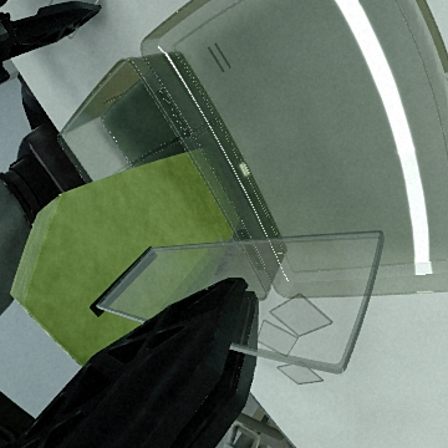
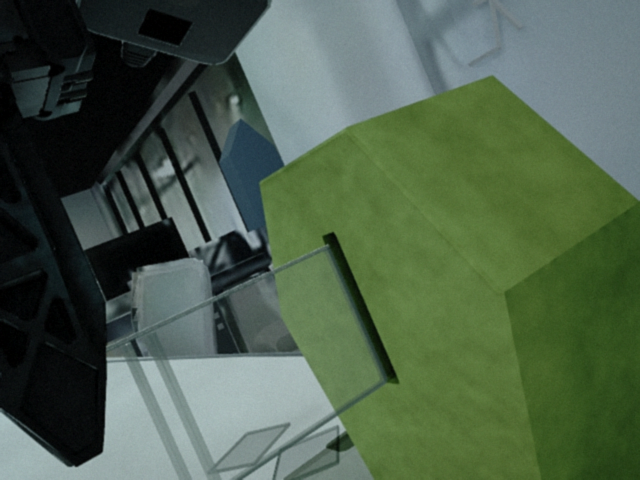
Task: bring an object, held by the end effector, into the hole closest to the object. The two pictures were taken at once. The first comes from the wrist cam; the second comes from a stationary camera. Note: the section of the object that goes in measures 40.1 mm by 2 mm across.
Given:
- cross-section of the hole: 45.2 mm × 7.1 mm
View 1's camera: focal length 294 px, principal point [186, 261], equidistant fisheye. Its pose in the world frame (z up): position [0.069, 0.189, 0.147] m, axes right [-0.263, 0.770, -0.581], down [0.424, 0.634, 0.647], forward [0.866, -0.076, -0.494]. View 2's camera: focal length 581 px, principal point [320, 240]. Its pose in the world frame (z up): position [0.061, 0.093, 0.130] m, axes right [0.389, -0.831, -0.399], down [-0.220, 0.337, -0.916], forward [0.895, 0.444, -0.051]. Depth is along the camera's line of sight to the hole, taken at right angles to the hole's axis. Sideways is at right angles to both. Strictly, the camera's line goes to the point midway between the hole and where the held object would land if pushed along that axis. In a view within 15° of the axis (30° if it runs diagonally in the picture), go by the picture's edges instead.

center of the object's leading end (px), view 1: [125, 276]
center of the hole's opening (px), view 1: [125, 280]
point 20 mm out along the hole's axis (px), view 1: [146, 282]
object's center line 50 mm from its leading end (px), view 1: [192, 281]
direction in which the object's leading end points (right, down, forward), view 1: [-0.63, 0.01, 0.78]
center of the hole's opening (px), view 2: [360, 309]
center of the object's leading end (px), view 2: [357, 313]
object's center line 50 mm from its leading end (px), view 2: [190, 406]
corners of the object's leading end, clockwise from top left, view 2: [325, 245], [328, 244], [389, 381], [385, 381]
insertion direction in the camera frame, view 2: [0.78, -0.37, 0.51]
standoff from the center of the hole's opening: 3 mm
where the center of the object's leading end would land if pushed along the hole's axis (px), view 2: [365, 308]
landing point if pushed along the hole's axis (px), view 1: [122, 276]
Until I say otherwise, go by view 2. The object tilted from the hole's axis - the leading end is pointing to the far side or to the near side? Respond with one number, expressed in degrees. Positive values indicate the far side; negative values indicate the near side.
1
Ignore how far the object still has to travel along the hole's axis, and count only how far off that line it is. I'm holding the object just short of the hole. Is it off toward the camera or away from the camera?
It's off toward the camera.
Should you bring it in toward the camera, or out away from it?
Out away from it
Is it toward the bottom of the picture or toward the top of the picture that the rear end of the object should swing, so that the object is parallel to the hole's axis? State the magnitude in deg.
down, 1°
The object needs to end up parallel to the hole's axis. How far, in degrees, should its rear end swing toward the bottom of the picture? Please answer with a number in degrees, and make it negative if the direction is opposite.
1
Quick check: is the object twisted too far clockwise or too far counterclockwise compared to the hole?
counterclockwise
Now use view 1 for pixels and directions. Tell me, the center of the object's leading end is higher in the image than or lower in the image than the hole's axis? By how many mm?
higher, 2 mm
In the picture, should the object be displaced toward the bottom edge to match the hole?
Yes
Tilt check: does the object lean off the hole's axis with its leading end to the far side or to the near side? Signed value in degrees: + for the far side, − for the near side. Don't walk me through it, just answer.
1
